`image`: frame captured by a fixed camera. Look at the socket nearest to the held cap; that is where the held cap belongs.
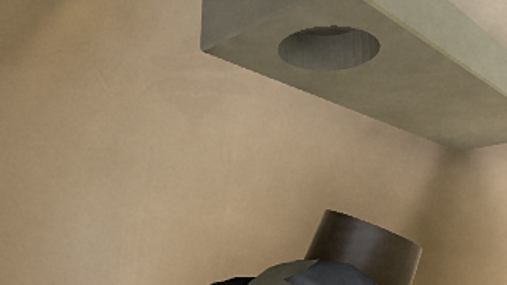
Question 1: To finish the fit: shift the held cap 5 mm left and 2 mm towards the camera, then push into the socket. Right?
No. Tilt the held cap's rear end 23° right, pivoting on its leading end. Then make that move, and slide it straight in.

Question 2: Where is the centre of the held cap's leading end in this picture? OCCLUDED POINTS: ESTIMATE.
(372, 229)

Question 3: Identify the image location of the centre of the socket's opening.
(328, 50)

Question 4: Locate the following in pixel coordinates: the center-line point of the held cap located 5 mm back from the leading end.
(360, 262)

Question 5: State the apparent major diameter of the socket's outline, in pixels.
102 px

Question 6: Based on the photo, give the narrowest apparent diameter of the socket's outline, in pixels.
45 px

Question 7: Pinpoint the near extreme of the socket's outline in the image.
(325, 26)

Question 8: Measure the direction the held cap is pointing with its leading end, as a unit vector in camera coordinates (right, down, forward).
[0.38, -0.90, 0.21]

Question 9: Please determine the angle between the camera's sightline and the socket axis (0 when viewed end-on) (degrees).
65°

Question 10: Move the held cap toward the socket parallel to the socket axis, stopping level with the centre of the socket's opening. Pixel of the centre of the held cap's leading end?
(363, 53)
